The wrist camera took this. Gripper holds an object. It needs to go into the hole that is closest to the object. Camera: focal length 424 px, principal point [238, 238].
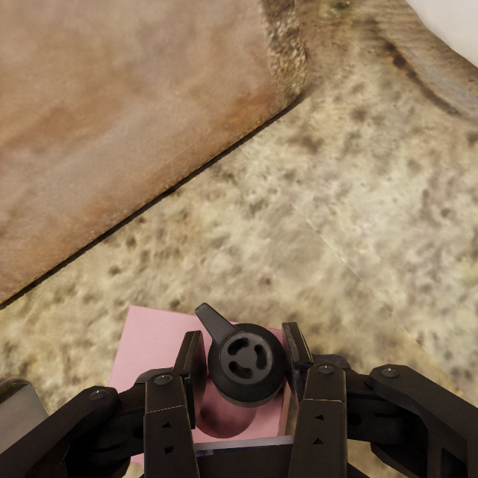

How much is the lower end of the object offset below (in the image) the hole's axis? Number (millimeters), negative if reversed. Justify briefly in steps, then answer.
Leading end at [247, 370], hole at [221, 399]
Gap along the axis ≈ 4.7 mm
Pushed straight in, it lands at [249, 371]
Its miss has a component of 27.2 px toward the top of the picture
Scale that way ≈ 2.37 px/mm
Offset = 27.2 / 2.37 = 11.5 mm
Answer: -11.5

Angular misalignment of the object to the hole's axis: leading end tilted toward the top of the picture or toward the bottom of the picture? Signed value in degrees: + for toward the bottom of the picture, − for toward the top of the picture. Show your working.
Leading end at [247, 370]
30 mm back along its center line: [247, 357]
If it were straight, that would be at [234, 364]
The difference has a component of 7.7 px toward the top of the picture
At about 2.76 px/mm, that's 7.7 / 2.76 = 2.8 mm
Its back end leans asin(2.8 / 30) = 5° that way, so its leading end points toward the bottom of the picture
Answer: +5

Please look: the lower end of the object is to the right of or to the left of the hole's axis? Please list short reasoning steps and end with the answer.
Leading end at [247, 370], hole at [221, 399]
Gap along the axis ≈ 4.7 mm
Pushed straight in, it lands at [249, 371]
Its miss has a component of 27.3 px to the right
Scale that way ≈ 2.2 px/mm
Offset = 27.3 / 2.2 = 12.4 mm
Answer: right

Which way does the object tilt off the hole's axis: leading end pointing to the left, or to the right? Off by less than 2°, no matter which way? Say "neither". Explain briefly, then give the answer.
Leading end at [247, 370]
30 mm back along its center line: [247, 357]
If it were straight, that would be at [234, 364]
The difference has a component of 13.7 px to the right
At about 2.62 px/mm, that's 13.7 / 2.62 = 5.2 mm
Its back end leans asin(5.2 / 30) = 10° that way, so its leading end points to the left
Answer: left
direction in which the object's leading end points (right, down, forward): [0.01, 0.45, 0.89]
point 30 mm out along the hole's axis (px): [204, 398]
